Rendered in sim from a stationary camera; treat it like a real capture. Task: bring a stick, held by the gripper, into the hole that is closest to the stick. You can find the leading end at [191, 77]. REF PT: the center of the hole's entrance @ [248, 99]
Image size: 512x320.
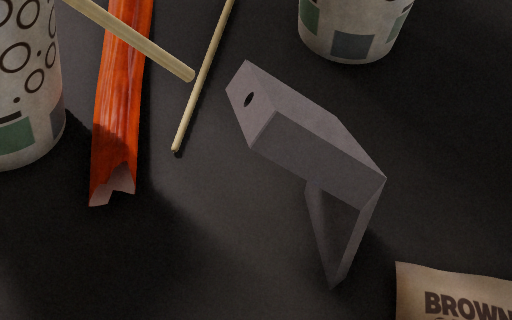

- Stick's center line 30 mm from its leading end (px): [116, 27]
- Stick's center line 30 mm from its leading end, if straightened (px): [111, 29]
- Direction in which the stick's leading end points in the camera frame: [0.72, 0.44, 0.54]
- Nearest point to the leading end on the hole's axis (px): [197, 68]
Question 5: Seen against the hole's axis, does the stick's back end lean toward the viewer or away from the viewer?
Toward
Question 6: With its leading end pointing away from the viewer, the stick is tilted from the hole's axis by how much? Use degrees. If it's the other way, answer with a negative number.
+10
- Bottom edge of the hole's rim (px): [244, 107]
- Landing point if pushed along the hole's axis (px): [243, 108]
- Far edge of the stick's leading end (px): [189, 75]
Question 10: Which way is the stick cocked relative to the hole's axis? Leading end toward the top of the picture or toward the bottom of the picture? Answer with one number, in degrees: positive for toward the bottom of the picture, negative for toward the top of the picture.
+3
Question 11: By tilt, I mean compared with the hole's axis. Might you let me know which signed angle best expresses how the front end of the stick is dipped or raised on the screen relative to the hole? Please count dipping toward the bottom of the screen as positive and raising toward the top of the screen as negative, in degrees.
+3°
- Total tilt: 10°
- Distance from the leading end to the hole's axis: 0.35 cm
